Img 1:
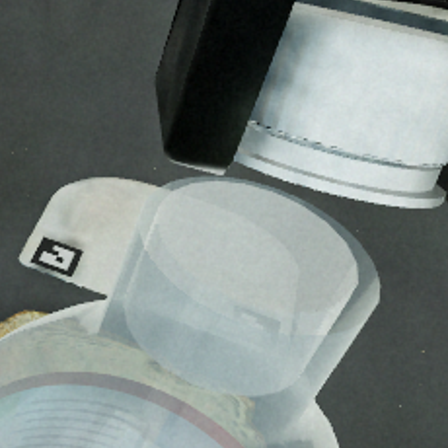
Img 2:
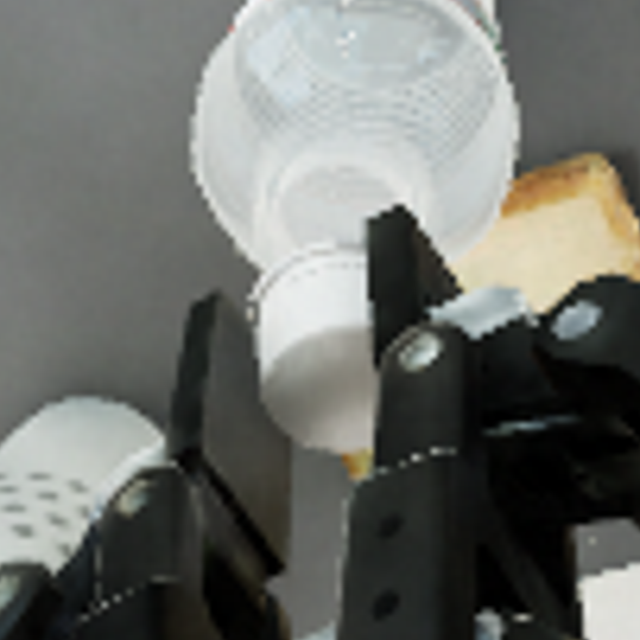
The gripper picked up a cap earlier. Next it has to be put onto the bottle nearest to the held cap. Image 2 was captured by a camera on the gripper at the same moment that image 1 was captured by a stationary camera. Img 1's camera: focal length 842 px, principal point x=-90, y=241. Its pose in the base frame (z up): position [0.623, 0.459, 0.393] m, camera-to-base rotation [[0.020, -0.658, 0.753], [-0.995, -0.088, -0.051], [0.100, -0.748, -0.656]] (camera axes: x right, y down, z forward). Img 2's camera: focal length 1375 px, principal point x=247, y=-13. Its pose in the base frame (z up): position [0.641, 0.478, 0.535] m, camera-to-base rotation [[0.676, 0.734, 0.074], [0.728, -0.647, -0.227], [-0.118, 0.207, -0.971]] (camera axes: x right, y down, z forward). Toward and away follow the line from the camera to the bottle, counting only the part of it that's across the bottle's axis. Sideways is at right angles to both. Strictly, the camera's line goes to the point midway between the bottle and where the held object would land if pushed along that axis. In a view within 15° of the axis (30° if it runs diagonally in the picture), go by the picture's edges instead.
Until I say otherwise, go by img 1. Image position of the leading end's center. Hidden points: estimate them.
x=308, y=165

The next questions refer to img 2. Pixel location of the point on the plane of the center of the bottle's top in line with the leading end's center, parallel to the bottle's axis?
x=342, y=293

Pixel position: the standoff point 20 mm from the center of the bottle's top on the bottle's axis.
x=332, y=289

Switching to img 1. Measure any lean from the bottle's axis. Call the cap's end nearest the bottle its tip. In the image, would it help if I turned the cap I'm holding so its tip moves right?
No

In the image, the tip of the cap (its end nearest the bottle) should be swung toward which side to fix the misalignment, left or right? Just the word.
left

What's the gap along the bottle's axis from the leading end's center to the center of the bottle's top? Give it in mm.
5.6 mm

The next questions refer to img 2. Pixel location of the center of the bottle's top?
x=340, y=234

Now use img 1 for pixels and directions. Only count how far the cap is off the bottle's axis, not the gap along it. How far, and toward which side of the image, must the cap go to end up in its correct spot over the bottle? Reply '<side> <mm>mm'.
left 1.5mm

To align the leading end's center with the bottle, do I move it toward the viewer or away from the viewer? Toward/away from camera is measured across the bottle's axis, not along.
toward

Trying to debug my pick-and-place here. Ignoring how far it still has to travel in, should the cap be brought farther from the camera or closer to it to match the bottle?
Closer

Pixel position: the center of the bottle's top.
x=255, y=240

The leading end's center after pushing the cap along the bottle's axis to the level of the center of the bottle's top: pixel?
x=289, y=204

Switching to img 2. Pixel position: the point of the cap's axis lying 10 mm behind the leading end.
x=346, y=357

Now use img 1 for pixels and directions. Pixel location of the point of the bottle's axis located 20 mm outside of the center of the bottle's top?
x=332, y=83

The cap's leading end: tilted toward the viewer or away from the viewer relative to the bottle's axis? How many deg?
18.6° toward

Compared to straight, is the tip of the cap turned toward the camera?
Yes

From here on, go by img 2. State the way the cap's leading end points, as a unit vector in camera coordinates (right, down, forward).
[-0.04, -0.49, 0.87]

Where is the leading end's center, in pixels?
x=340, y=309

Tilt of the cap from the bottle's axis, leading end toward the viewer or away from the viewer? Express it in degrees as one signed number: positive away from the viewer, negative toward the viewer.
-16.4

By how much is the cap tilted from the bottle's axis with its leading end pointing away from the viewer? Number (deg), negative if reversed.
-16.4
